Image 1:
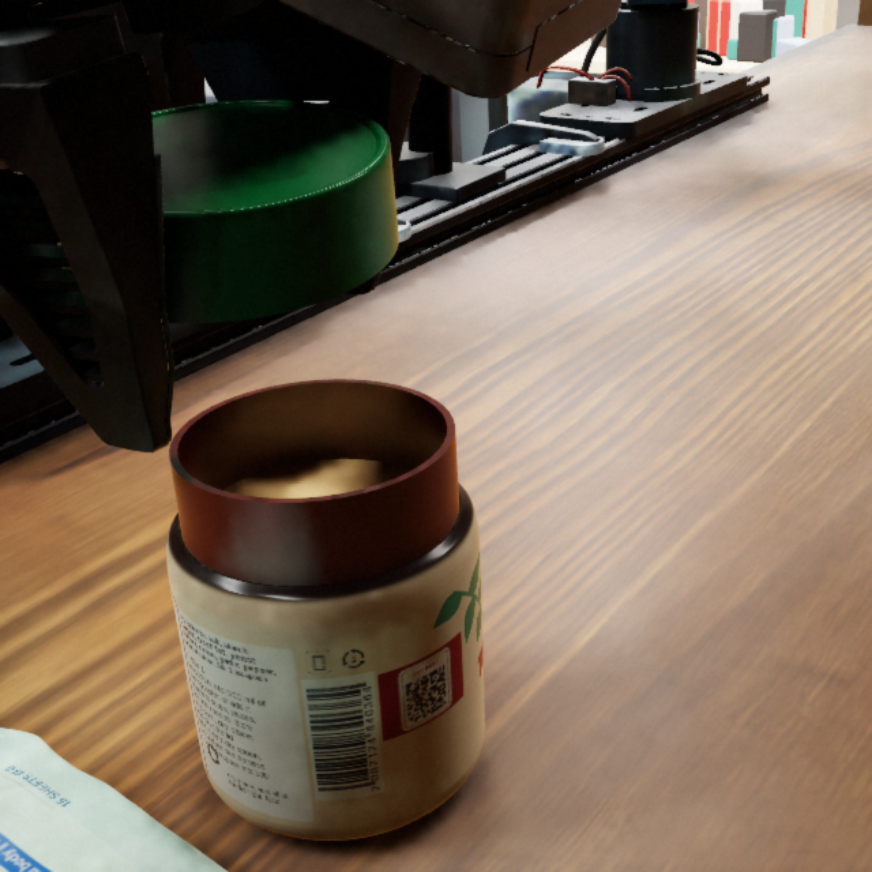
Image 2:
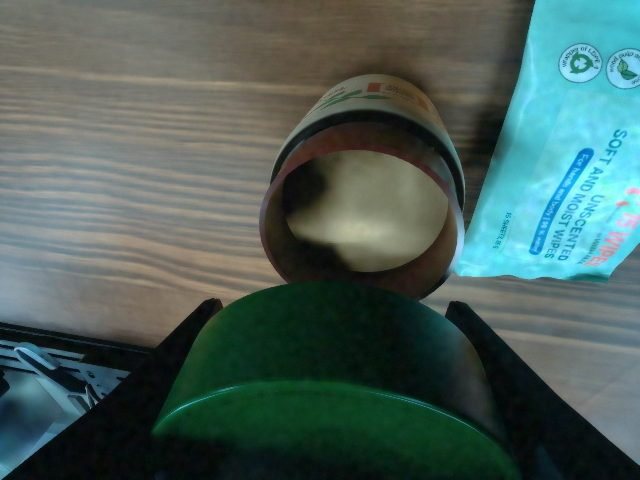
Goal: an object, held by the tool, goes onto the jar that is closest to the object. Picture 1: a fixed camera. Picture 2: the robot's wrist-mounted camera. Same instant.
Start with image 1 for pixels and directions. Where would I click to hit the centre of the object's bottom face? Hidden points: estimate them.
(233, 248)
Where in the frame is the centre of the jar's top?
(313, 434)
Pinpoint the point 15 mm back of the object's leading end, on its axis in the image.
(223, 177)
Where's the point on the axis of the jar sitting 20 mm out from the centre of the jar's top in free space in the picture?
(304, 343)
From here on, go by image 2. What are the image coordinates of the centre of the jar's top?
(355, 242)
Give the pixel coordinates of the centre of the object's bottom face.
(332, 394)
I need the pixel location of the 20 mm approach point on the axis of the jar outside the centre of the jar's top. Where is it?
(348, 289)
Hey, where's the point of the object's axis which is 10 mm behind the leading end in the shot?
(329, 438)
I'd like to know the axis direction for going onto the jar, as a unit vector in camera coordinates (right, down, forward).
[0.18, -0.57, 0.80]
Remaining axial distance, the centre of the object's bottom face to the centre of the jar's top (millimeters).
37 mm
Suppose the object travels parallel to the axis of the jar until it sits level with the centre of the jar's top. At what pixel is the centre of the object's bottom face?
(349, 286)
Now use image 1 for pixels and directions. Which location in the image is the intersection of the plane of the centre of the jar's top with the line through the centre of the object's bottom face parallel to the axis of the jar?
(253, 415)
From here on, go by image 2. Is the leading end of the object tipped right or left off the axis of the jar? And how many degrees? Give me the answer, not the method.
5 deg left
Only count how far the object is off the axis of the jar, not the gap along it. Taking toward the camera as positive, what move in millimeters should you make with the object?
18 mm
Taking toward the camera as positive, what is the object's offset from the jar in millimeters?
-18 mm
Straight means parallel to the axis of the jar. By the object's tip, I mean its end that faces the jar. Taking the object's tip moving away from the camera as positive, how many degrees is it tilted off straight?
4°
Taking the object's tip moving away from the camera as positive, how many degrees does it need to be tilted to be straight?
-4°
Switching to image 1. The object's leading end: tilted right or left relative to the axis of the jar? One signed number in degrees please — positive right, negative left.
1
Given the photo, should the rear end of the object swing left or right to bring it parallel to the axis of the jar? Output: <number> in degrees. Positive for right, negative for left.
1
